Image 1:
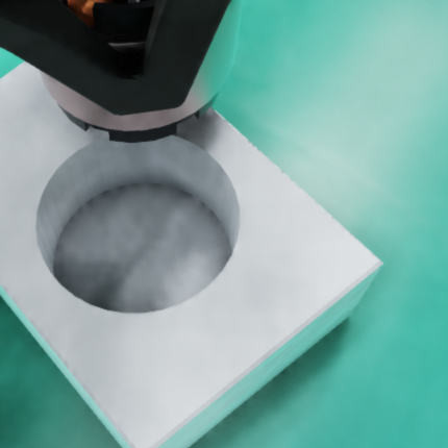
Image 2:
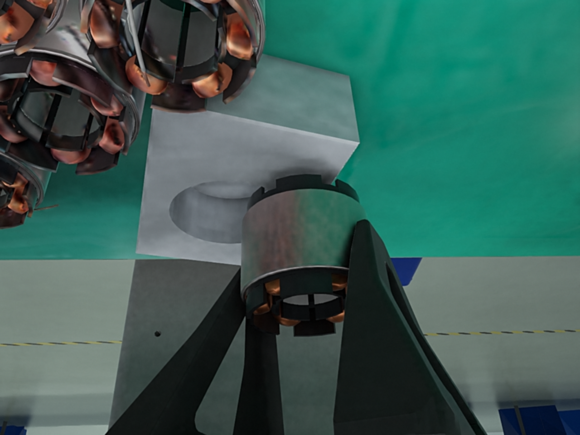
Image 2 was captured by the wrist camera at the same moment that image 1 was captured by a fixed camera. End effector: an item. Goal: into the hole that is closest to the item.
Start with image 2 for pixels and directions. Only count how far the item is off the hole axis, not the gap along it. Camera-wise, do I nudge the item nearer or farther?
farther

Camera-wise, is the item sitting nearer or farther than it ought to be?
nearer

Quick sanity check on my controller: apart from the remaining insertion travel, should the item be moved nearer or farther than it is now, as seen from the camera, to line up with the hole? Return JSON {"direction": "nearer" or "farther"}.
{"direction": "farther"}

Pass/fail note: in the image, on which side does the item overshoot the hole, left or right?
Right
